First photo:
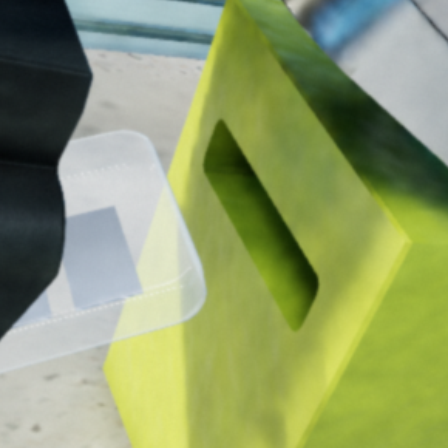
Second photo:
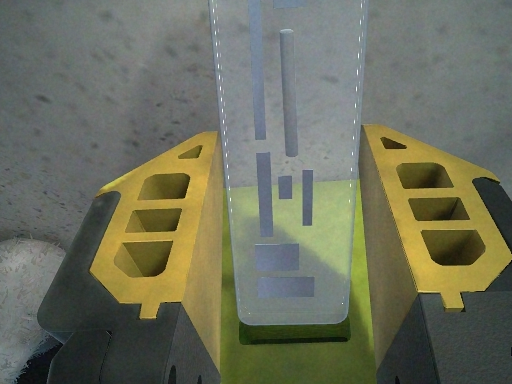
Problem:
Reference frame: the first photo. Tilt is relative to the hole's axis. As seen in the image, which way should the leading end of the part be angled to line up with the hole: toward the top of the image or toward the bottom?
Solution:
bottom
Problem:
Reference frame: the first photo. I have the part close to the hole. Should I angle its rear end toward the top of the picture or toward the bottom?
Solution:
Top
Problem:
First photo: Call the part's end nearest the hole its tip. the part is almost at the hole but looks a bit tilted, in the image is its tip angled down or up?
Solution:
its tip is angled up.
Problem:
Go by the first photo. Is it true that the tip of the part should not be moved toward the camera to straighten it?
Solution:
Yes
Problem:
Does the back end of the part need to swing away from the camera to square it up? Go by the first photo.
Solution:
No
